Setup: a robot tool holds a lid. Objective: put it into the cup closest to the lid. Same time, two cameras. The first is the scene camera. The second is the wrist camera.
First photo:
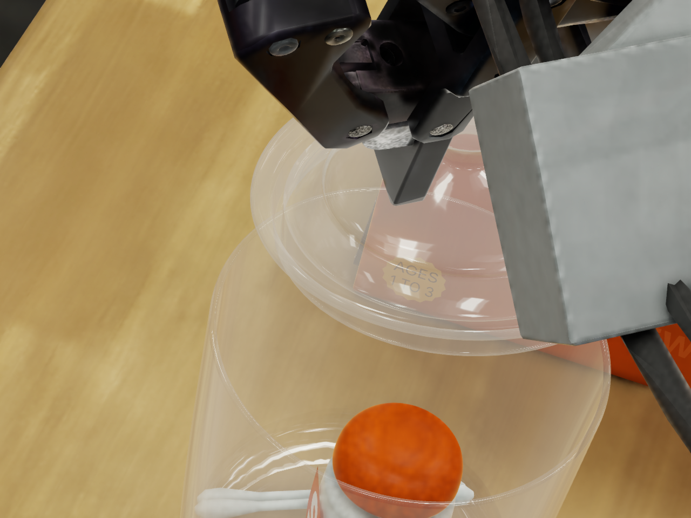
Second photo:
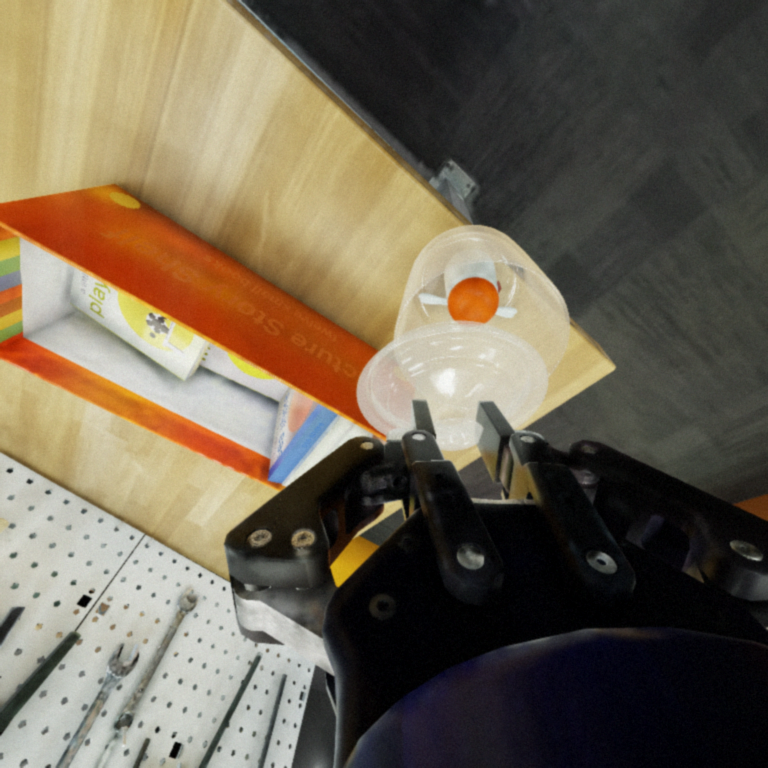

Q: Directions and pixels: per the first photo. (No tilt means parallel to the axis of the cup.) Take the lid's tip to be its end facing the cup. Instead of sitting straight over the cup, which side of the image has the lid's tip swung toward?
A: Right
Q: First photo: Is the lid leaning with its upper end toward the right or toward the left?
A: Its upper end is leaning toward the left.
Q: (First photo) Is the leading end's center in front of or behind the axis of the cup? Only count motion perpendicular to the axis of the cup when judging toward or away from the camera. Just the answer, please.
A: Behind
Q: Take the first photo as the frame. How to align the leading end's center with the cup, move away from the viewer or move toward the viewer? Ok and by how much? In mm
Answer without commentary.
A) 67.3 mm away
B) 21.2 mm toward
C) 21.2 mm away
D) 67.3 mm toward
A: B
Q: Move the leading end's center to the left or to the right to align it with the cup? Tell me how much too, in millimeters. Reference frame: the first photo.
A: Left, 3.9 mm
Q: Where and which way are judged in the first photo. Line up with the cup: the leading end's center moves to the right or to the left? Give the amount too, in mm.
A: Left, 3.9 mm
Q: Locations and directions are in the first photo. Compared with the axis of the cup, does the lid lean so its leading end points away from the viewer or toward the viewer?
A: Toward
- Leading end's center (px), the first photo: x=463, y=232
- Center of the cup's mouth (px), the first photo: x=412, y=338
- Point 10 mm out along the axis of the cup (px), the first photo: x=421, y=309
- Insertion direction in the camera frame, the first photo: [-0.17, 0.65, 0.74]
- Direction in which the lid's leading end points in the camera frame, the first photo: [-0.02, 0.78, 0.63]
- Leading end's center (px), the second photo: x=447, y=383
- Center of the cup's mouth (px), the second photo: x=477, y=344
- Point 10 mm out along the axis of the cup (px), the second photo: x=479, y=354
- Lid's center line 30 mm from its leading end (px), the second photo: x=453, y=431
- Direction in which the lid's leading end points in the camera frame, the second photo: [0.03, -0.75, 0.66]
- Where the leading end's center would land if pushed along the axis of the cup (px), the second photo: x=446, y=367
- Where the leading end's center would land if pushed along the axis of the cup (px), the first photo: x=450, y=275
